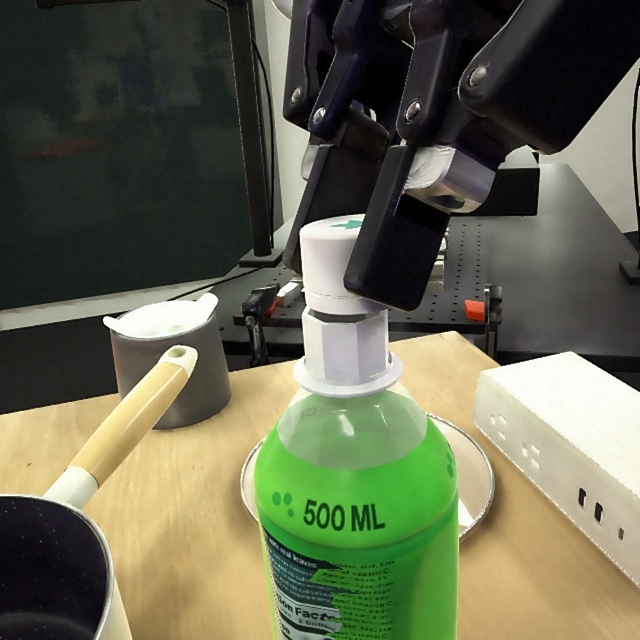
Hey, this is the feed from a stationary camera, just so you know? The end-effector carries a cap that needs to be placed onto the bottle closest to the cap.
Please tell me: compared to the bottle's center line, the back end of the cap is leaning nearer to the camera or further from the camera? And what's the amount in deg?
further, 3 degrees
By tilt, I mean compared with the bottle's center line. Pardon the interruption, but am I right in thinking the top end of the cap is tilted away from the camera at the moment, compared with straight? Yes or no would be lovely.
Yes
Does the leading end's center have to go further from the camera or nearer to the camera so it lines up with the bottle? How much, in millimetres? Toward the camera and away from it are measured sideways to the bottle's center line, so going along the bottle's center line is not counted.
0 mm
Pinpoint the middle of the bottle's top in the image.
[344, 308]
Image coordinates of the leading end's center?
[358, 297]
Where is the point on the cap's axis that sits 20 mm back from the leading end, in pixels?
[353, 226]
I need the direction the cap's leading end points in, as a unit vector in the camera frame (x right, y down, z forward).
[0.10, 0.94, 0.34]
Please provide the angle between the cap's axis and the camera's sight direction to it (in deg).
72 degrees
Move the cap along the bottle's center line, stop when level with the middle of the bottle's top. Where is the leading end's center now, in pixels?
[359, 308]
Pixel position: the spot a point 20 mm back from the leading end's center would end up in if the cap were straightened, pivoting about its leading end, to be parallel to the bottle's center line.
[355, 227]
